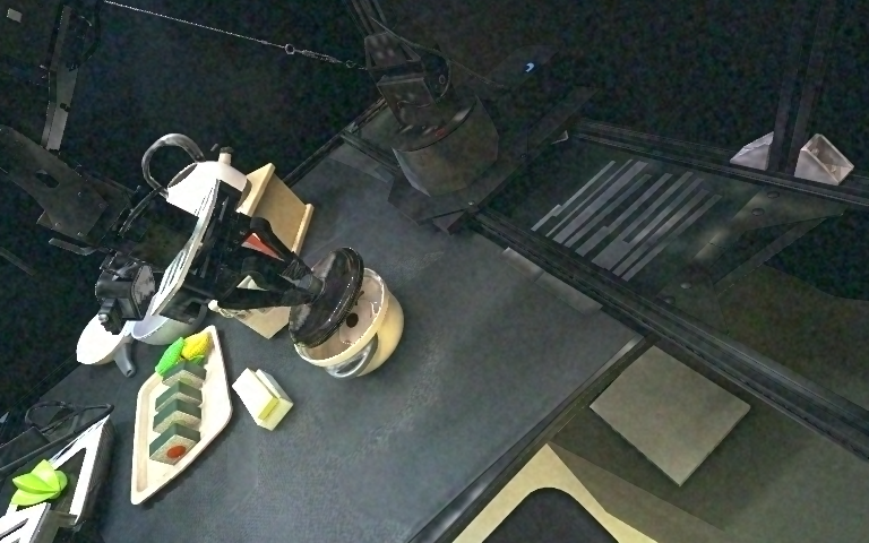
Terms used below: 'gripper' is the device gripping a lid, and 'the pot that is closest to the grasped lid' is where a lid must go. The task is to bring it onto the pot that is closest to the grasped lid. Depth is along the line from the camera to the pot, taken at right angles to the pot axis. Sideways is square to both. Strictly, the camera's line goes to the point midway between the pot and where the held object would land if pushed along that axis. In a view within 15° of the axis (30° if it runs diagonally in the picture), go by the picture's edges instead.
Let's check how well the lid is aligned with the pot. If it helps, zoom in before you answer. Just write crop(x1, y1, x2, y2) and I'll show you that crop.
crop(250, 220, 420, 390)
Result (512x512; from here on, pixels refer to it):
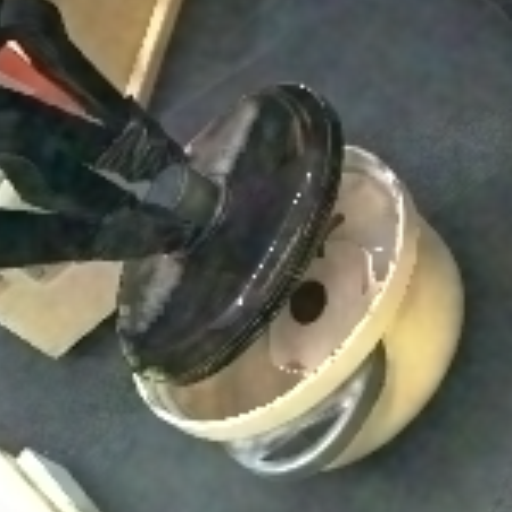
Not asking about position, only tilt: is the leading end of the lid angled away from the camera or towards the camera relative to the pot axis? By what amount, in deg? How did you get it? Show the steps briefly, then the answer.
If it were straight, the lid would be seen about 56° from end-on
It's seen about 64° from end-on
Its back end leans 64 - 56 = 8° away from the camera, so its leading end points towards the camera
Answer: towards, 8 degrees
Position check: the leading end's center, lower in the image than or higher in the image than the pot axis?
higher
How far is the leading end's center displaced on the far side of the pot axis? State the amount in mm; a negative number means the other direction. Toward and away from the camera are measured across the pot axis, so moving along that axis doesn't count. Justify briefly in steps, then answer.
Leading end at (234, 231), pot at (263, 275)
Gap along the axis ≈ 14.8 mm
Pushed straight on, it lands at (260, 254)
Its miss has a component of 16.5 px away from the camera
Scale that way ≈ 1.66 px/mm
Offset = 16.5 / 1.66 = 9.9 mm
Answer: +9.9
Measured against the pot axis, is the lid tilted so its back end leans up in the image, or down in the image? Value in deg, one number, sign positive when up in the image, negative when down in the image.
-12
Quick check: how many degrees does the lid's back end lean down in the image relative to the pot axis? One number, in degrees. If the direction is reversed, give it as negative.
+12
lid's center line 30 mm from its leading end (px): (161, 195)
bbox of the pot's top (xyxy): [132, 144, 403, 426]
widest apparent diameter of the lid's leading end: 332 px
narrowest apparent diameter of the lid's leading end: 148 px
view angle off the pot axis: 53 degrees
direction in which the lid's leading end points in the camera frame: [0.65, 0.46, 0.61]
